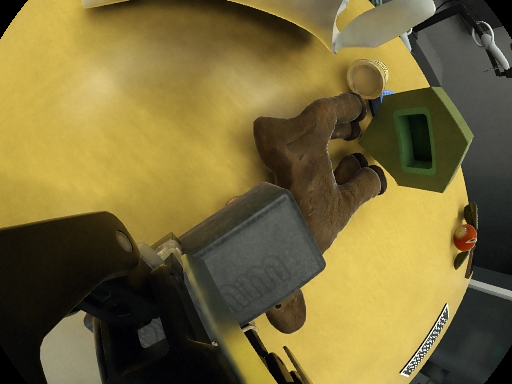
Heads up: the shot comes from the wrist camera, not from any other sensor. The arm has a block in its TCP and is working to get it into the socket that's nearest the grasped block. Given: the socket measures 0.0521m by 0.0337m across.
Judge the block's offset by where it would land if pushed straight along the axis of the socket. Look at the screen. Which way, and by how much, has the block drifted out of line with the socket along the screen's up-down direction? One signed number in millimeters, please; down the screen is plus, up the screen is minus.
+11.2 mm
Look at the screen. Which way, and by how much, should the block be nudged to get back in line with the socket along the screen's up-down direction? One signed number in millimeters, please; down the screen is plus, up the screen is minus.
-11.2 mm
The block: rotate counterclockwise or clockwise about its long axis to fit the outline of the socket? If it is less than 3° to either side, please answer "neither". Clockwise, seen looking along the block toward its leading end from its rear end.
neither
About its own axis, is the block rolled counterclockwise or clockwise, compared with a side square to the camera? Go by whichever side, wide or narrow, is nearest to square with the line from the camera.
Clockwise
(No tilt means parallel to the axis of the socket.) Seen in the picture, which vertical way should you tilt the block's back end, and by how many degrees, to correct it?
Up, 10°
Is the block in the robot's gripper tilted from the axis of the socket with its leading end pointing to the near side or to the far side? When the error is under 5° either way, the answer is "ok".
Near side
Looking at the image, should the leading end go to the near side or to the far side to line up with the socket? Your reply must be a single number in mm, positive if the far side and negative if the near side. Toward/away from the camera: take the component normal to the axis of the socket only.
3.2
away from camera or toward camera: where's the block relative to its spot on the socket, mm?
toward camera, 3.2 mm
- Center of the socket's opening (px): x=415, y=141
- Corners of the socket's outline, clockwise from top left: x=396, y=116, x=426, y=113, x=432, y=169, x=404, y=166
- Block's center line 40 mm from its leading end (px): x=232, y=268
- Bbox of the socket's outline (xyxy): [396, 113, 432, 169]
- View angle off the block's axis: 76°
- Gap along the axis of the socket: 150.7 mm
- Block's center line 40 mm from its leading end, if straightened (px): x=224, y=256
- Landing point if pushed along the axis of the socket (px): x=423, y=151
